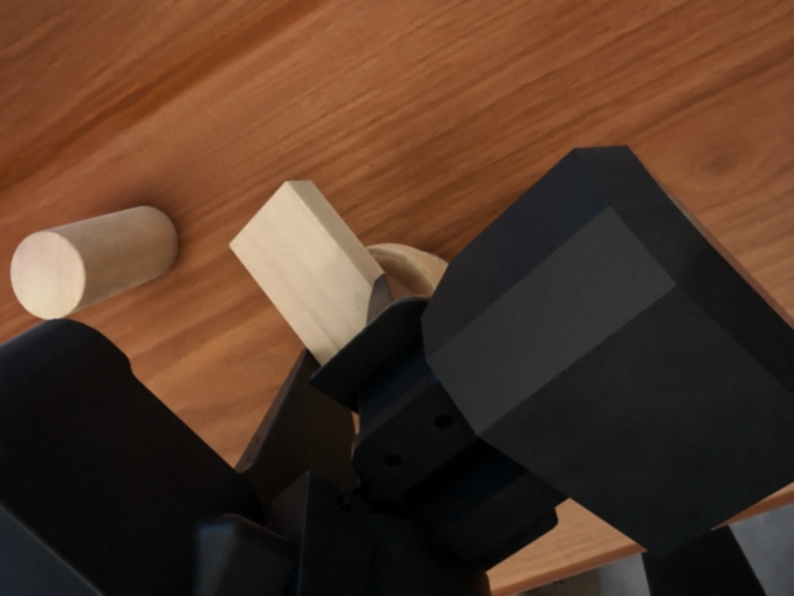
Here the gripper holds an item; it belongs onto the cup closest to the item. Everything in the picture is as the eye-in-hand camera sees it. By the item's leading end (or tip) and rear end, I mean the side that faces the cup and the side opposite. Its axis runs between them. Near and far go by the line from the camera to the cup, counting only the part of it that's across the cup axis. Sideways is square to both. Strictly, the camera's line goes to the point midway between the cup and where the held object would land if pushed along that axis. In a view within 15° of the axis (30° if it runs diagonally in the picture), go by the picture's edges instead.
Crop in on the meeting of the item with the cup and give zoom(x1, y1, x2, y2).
zoom(200, 90, 600, 490)
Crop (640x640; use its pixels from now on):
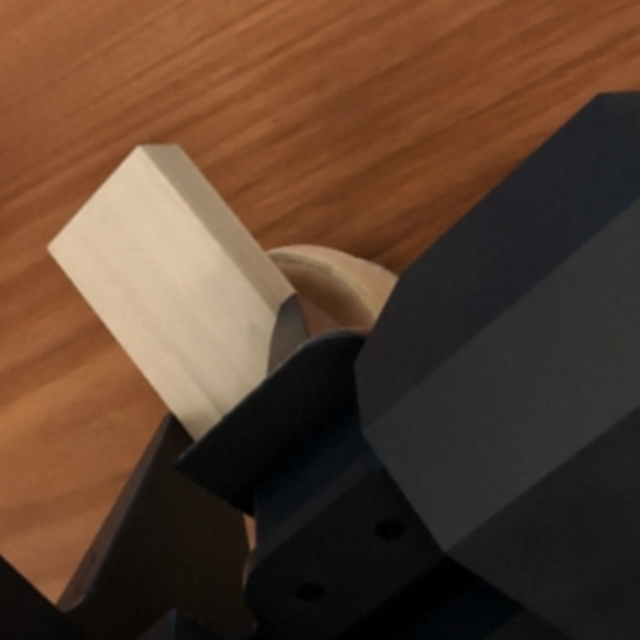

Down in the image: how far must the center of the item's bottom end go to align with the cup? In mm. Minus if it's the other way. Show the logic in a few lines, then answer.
Leading end at [271, 369], cup at [281, 369]
Gap along the axis ≈ 6.3 mm
Pushed straight on, it lands at [281, 365]
Its miss has a component of 3.3 px up in the image
Scale that way ≈ 5.08 px/mm
Offset = 3.3 / 5.08 = 0.6 mm
Final answer: +0.6

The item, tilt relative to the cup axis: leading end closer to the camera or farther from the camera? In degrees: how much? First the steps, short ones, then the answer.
If it were straight, the item would be seen about 18° from end-on
It's seen about 28° from end-on
Its rear end leans 28 - 18 = 10° farther from the camera, so its leading end points closer to the camera
Final answer: 10° closer

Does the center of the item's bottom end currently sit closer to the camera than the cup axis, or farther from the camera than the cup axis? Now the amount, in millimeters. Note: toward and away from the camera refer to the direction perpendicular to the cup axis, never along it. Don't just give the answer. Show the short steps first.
Leading end at [271, 369], cup at [281, 369]
Gap along the axis ≈ 6.3 mm
Pushed straight on, it lands at [281, 365]
Its miss has a component of 1.4 px closer to the camera
Scale that way ≈ 4.84 px/mm
Offset = 1.4 / 4.84 = 0.3 mm
Final answer: 0.3 mm closer
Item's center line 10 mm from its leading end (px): [248, 379]
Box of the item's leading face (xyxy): [88, 142, 477, 598]
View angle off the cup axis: 18°
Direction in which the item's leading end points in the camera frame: [0.40, -0.15, 0.90]
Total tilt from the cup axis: 10°
